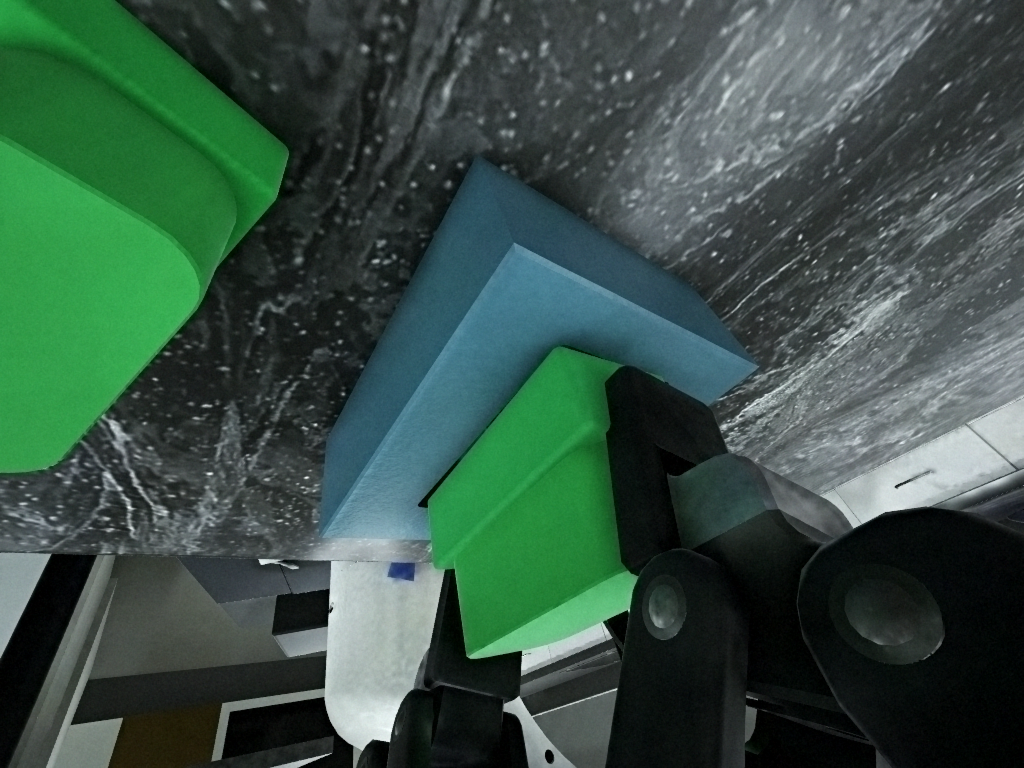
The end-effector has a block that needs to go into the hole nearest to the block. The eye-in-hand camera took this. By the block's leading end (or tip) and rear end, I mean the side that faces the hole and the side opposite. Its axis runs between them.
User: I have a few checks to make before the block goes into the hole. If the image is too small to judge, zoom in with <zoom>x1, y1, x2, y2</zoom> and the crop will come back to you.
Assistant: <zoom>370, 170, 900, 700</zoom>
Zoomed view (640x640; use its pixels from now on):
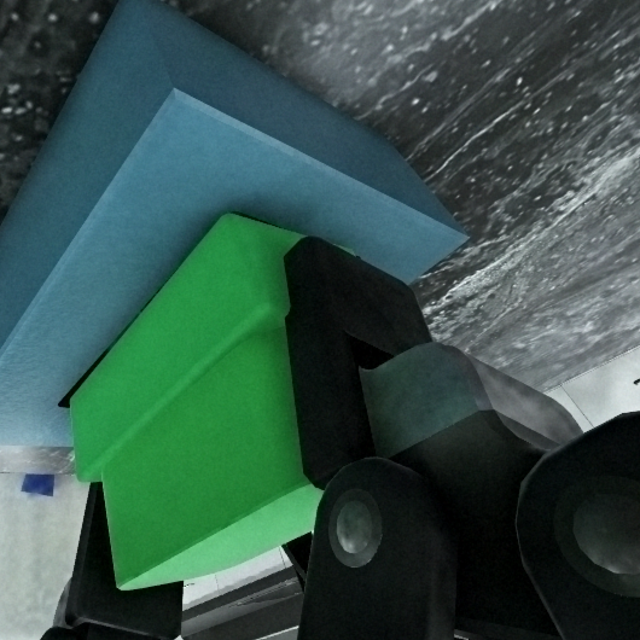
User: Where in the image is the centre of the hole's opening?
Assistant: (196, 339)
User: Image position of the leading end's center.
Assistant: (196, 332)
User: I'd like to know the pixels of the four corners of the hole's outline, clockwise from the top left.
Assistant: (230, 208), (364, 258), (177, 415), (55, 406)
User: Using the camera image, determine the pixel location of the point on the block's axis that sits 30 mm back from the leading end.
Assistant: (241, 481)
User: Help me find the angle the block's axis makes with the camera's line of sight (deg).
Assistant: 61°
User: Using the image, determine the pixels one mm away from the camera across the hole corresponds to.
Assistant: 2.4
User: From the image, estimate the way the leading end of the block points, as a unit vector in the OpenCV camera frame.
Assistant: [-0.22, -0.75, 0.62]
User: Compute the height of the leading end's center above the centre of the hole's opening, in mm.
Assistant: 0.7 mm
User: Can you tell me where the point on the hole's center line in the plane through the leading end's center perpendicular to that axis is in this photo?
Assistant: (197, 341)
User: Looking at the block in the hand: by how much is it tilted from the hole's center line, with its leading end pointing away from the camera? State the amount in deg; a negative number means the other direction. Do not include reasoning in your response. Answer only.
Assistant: -1
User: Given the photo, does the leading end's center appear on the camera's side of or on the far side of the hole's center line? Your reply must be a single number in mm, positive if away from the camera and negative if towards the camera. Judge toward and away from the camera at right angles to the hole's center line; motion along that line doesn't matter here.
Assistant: -3.8
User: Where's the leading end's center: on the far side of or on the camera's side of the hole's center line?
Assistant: camera's side
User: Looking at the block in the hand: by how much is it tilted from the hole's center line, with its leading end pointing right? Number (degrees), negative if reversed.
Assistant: 0
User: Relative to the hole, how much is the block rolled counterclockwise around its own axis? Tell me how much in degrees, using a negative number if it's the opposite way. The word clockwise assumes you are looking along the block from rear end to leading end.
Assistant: +3
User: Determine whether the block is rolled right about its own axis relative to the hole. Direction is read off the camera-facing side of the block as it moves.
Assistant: no
